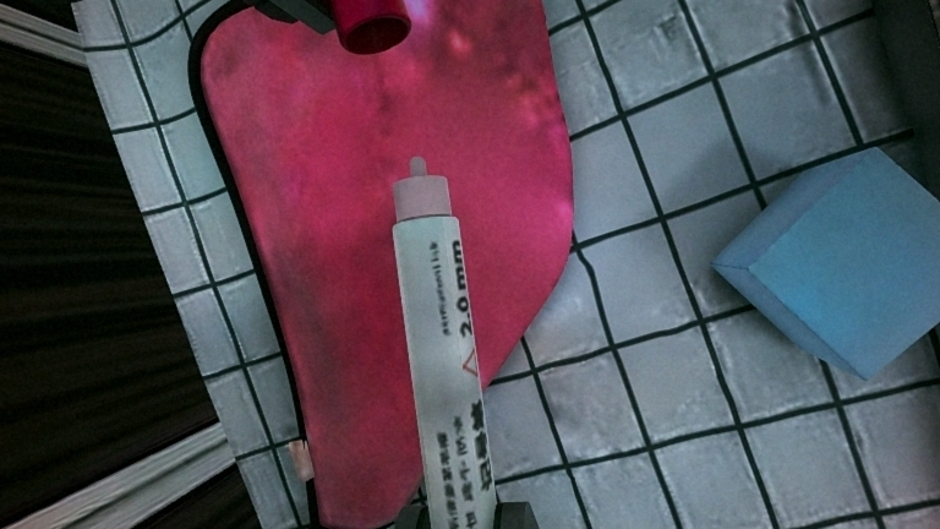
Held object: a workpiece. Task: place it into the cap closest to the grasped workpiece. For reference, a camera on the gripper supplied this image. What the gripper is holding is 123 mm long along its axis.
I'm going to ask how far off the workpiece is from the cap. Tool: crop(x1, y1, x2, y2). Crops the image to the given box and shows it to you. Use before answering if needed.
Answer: crop(210, 0, 600, 390)
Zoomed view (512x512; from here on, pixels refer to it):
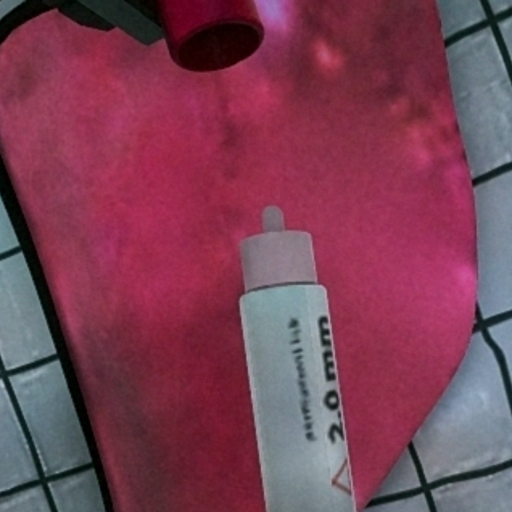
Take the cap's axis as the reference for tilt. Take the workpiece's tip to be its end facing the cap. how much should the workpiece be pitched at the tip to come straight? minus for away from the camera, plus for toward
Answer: +1.6°
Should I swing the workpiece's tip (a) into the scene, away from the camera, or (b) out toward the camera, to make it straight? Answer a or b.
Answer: b
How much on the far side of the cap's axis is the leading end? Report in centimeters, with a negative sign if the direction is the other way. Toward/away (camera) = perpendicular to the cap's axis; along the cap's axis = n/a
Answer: 0.45
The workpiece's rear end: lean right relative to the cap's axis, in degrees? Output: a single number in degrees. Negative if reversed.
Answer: -10.4
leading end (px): [270, 205]
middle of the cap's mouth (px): [219, 47]
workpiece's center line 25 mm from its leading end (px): [289, 348]
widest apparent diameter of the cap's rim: 83 px
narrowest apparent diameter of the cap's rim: 42 px
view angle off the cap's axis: 62.9°
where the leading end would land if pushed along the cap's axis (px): [223, 60]
